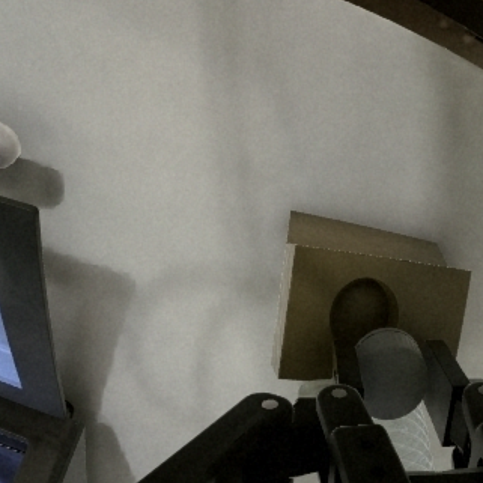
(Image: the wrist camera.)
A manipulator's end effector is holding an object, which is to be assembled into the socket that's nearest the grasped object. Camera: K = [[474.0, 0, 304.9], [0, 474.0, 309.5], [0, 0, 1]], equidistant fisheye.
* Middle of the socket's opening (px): [364, 317]
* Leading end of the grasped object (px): [385, 364]
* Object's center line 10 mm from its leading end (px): [389, 376]
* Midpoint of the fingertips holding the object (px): [386, 363]
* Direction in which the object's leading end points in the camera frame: [0.02, -0.32, 0.95]
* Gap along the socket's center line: 8.6 mm
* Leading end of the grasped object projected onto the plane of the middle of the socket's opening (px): [377, 358]

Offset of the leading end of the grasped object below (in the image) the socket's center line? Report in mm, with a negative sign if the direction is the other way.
16.6

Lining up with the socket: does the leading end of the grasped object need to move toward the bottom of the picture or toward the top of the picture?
Up

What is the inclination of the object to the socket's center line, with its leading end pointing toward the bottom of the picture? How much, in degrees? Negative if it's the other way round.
-9

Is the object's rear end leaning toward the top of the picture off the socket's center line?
No

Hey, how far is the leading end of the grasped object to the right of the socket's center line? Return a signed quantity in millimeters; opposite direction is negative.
5.7

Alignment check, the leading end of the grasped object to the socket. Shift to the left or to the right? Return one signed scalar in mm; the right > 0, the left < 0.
-5.7

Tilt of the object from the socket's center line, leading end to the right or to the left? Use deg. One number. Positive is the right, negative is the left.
13
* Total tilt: 16 degrees
